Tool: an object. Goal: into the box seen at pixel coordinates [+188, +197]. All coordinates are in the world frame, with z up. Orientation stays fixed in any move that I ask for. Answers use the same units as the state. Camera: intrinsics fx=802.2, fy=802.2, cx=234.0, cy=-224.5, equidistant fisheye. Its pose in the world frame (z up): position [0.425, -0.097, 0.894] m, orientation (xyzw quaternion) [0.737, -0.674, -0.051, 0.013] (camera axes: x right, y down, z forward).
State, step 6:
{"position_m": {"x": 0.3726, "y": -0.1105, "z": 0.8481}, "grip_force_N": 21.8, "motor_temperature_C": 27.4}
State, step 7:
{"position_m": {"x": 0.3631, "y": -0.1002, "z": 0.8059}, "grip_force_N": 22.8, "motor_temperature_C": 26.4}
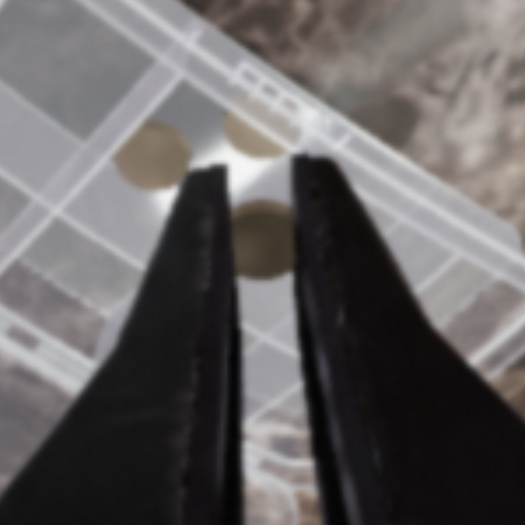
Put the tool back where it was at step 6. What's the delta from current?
{"x": 0.0095, "y": -0.0103, "z": 0.0422}
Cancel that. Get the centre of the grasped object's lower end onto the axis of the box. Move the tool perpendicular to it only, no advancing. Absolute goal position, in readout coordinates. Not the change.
{"x": 0.3648, "y": -0.0899, "z": 0.8059}
